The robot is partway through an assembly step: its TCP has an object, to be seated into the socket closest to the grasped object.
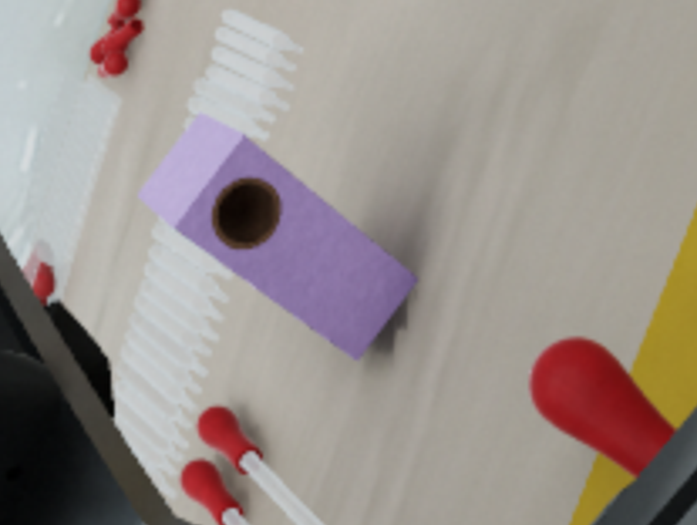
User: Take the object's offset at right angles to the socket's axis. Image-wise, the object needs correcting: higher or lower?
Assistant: Lower
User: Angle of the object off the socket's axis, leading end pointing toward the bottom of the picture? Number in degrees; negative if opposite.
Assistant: -31
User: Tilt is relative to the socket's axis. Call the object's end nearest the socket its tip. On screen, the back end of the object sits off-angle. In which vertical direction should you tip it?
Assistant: Up
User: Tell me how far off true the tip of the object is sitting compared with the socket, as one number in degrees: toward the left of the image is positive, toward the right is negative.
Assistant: 20°
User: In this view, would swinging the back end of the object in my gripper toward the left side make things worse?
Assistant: No
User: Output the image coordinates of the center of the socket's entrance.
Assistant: [246, 213]
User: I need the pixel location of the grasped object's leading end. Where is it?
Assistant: [540, 353]
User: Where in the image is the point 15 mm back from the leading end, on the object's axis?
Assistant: [608, 412]
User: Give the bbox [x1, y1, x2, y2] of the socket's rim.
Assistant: [217, 183, 275, 243]
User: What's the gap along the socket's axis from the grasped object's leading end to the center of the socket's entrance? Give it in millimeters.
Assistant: 128 mm
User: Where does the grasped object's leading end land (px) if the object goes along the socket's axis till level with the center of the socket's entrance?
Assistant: [266, 185]
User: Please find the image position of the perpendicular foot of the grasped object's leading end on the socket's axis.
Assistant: [510, 397]
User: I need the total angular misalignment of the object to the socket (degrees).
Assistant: 38
